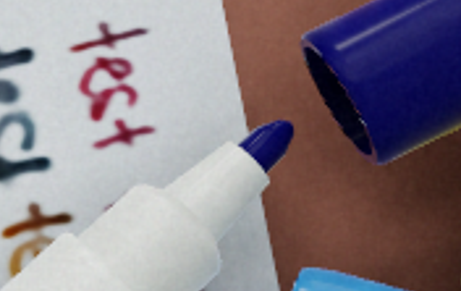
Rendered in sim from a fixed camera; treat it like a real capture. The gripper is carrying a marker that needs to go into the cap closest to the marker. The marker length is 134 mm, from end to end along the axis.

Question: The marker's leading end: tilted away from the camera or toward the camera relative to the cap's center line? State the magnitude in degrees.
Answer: 8.8° away
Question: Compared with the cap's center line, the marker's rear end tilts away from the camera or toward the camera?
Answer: toward
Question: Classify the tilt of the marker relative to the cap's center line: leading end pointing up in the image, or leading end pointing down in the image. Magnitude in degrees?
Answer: 16.1° up
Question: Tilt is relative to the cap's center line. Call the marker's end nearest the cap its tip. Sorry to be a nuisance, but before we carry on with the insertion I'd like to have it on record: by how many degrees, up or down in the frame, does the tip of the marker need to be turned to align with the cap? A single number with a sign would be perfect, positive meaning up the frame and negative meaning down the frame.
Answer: -16.1°
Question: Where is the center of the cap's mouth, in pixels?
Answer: (337, 100)
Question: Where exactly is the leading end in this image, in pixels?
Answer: (291, 121)
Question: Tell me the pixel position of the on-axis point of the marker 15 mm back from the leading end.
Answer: (194, 212)
